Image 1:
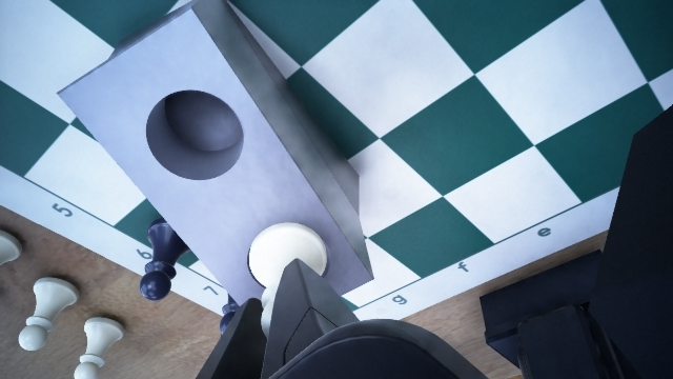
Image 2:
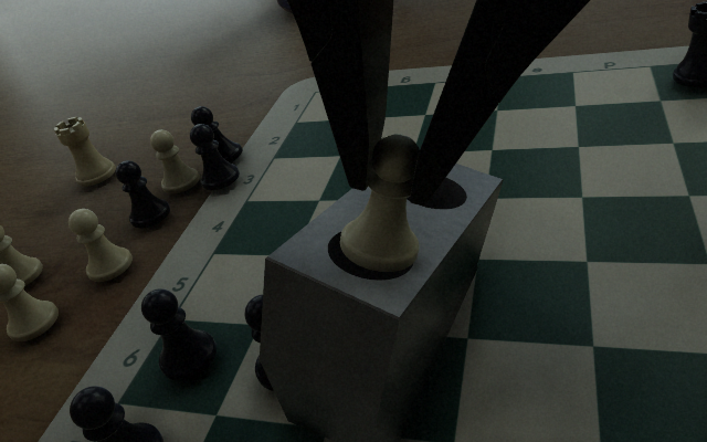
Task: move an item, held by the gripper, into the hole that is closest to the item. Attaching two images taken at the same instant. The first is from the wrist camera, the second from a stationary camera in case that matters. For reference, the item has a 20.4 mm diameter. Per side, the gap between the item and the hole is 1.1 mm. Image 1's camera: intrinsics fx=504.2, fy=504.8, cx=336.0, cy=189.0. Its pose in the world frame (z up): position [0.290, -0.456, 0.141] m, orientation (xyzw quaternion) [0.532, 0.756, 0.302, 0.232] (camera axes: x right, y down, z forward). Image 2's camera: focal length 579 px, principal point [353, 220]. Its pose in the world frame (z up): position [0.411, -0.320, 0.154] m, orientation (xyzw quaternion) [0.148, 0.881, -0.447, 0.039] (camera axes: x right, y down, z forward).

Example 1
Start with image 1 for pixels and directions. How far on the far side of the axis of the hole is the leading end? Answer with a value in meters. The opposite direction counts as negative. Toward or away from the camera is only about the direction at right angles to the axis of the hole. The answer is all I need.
-0.002
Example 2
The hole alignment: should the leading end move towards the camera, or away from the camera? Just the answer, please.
Away
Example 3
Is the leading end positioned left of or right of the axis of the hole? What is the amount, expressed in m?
0.000 m
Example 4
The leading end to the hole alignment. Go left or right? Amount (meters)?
0.000 m
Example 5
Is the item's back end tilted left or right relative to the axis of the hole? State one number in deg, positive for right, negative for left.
0
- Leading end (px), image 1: [288, 253]
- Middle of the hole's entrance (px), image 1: [289, 261]
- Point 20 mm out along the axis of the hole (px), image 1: [288, 309]
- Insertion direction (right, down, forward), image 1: [-0.08, -0.44, 0.89]
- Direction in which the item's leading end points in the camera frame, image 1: [-0.08, -0.44, 0.90]
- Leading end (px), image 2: [378, 249]
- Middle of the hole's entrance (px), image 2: [371, 252]
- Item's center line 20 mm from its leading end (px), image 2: [391, 183]
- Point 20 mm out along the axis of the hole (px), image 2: [383, 185]
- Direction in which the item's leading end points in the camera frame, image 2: [-0.13, 0.83, 0.54]
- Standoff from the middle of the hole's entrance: 0.000 m
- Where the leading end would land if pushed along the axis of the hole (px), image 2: [378, 249]
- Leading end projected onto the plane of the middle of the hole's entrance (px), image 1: [288, 253]
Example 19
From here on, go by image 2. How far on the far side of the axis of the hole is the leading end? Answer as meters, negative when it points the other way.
+0.002
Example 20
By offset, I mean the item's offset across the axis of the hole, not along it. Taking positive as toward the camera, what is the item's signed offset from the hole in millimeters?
-2 mm
